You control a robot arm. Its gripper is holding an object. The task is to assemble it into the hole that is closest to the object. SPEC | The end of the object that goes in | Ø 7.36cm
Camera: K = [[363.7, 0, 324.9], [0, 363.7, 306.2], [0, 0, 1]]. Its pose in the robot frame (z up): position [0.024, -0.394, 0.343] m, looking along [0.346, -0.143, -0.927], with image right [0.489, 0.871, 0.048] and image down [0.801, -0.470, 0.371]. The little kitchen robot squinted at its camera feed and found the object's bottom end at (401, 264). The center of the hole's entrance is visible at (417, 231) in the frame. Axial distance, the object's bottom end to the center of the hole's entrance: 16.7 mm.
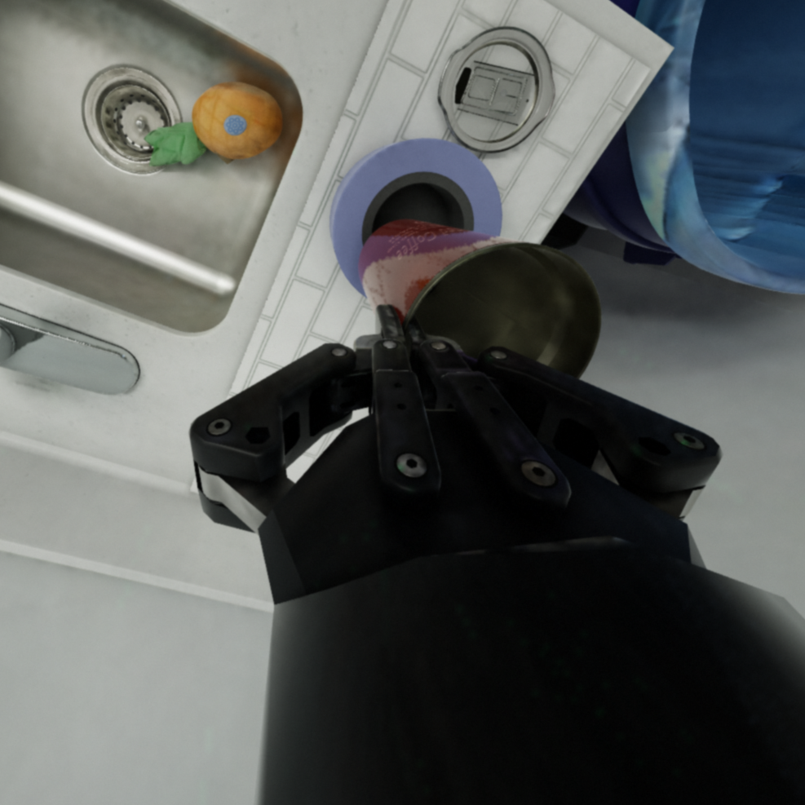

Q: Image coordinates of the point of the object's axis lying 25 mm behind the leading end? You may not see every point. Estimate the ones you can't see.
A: (412, 272)
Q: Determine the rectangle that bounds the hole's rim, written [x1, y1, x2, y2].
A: [371, 182, 463, 276]
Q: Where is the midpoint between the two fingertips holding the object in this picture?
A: (391, 322)
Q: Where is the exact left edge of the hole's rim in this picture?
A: (371, 232)
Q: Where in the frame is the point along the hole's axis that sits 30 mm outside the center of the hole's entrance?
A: (429, 239)
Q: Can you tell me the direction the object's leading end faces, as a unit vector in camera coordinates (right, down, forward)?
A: [-0.10, -0.35, 0.93]
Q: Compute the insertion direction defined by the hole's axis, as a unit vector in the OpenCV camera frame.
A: [-0.05, -0.37, 0.93]
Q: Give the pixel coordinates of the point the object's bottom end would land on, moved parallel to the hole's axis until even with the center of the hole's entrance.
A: (396, 258)
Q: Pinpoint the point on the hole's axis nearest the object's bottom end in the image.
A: (424, 235)
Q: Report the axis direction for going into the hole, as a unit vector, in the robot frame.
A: [0.00, 0.00, -1.00]
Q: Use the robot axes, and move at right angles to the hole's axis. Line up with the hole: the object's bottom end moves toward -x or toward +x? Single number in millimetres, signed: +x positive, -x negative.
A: -11.6
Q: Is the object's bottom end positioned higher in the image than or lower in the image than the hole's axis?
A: Lower
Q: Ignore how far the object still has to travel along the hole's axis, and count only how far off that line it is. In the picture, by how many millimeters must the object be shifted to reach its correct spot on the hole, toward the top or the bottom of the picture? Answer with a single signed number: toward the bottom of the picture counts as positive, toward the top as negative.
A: -22.0 mm
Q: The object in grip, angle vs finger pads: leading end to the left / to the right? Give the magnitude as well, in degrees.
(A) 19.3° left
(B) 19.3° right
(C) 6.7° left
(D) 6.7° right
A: C
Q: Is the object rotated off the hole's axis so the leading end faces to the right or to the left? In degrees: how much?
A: 2.9° left
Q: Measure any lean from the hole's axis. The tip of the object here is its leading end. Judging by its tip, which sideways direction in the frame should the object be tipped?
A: Right
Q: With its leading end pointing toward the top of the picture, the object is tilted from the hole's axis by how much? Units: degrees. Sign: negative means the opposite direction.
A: -0.9
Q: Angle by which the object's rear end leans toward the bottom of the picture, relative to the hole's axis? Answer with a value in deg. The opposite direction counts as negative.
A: -0.9
